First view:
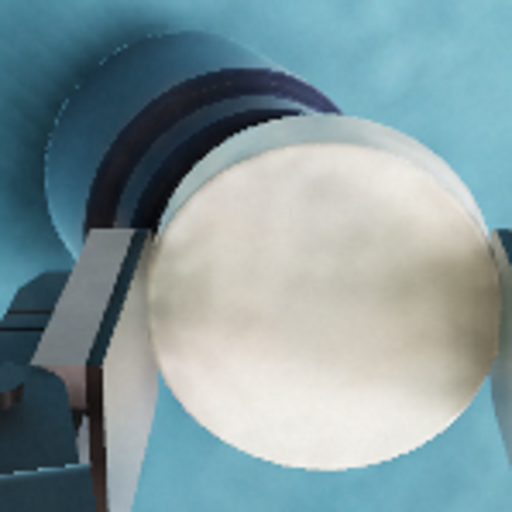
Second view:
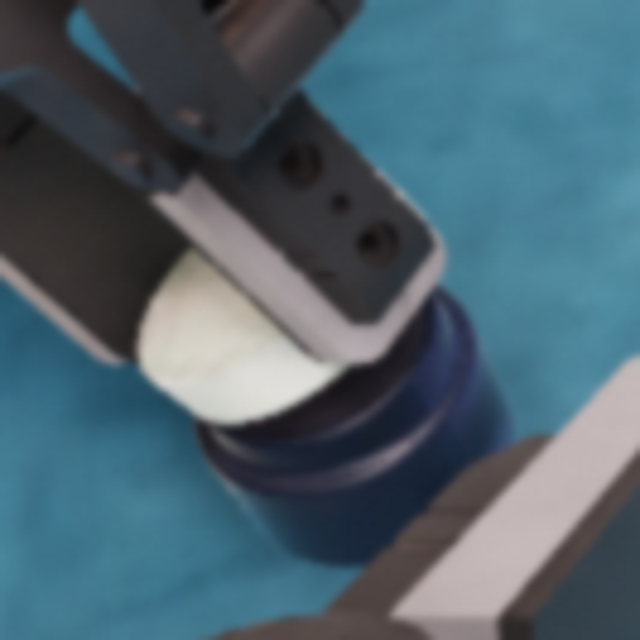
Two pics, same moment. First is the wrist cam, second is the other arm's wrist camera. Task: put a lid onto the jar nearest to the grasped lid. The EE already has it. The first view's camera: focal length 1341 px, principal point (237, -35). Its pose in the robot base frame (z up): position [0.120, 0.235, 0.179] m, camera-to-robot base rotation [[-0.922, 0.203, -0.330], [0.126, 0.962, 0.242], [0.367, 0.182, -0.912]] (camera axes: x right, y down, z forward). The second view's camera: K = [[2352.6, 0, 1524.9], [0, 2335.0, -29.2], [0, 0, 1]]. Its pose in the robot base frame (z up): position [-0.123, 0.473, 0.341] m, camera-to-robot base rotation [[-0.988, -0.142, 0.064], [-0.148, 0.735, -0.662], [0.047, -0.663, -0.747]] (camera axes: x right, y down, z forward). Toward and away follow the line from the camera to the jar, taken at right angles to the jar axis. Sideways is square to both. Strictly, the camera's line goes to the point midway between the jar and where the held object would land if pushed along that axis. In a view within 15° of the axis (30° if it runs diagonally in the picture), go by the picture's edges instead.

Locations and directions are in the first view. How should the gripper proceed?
Tilt the lid's tail end 19.0 degrees toward the top of the picture and 16.0 degrees to the far side, pivoting on its leading end. Move the lid 2.5 mm toward the bottom of the picture and 2.0 mm to the near side. Then slide it straight on.
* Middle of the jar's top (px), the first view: (265, 246)
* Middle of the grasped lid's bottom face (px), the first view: (321, 271)
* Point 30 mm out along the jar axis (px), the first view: (376, 354)
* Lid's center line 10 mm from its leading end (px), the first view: (322, 311)
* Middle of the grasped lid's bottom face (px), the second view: (310, 308)
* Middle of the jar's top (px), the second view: (313, 340)
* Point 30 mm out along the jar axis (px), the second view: (240, 224)
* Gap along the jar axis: 9.8 mm
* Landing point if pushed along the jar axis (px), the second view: (333, 345)
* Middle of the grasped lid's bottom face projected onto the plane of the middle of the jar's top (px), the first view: (288, 241)

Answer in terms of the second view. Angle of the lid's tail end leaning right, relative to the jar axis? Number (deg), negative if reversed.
-14.6
